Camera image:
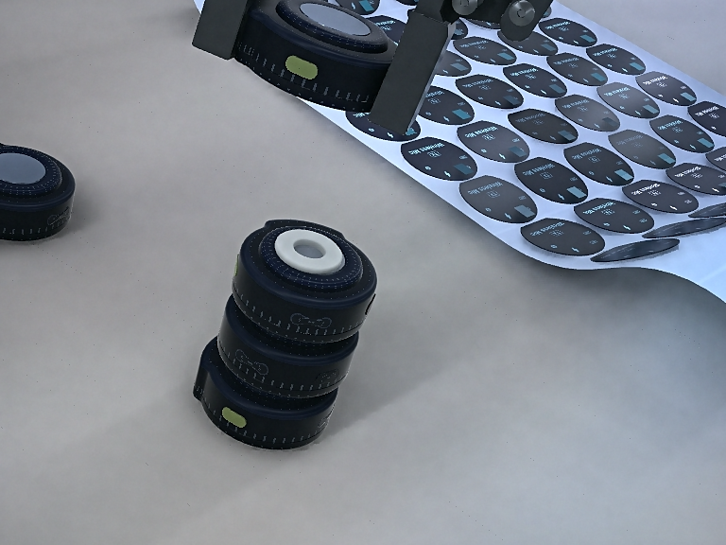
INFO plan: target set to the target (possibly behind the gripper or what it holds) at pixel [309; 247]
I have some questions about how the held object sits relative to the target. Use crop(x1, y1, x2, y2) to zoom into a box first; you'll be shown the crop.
crop(150, 0, 500, 350)
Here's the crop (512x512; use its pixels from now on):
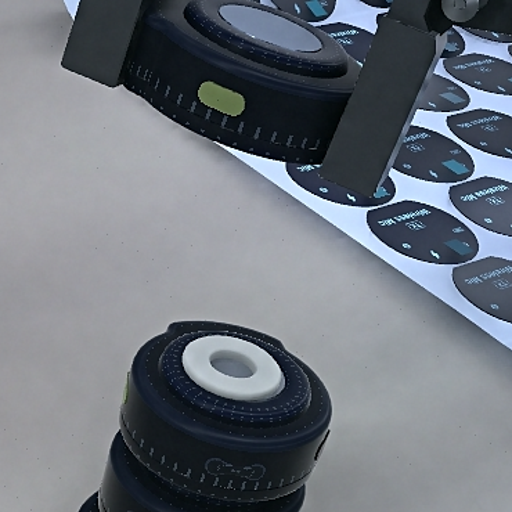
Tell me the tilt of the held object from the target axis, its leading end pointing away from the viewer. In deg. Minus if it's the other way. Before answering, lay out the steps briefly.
If it were straight, the held object would be seen about 65° from end-on
It's seen about 72° from end-on
Its back end leans 72 - 65 = 7° away from the viewer, so its leading end points toward the viewer
Answer: -7
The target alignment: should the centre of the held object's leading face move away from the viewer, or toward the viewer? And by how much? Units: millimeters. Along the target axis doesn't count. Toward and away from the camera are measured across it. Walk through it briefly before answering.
Leading end at (233, 111), target at (233, 362)
Gap along the axis ≈ 36.6 mm
Pushed straight on, it lands at (170, 343)
Its miss has a component of 1.6 px away from the viewer
Scale that way ≈ 3.78 px/mm
Offset = 1.6 / 3.78 = 0.4 mm
Answer: toward, 0.4 mm
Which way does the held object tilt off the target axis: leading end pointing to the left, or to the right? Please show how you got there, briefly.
Leading end at (233, 111)
10 mm back along its center line: (258, 40)
If it were straight, that would be at (252, 42)
The difference has a component of 5.4 px to the right
At about 7.89 px/mm, that's 5.4 / 7.89 = 0.7 mm
Its back end leans asin(0.7 / 10) = 4° that way, so its leading end points to the left
Answer: left
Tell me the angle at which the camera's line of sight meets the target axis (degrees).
58 degrees
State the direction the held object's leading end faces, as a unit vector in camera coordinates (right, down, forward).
[-0.34, 0.84, 0.42]
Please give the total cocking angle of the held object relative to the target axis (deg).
8 degrees
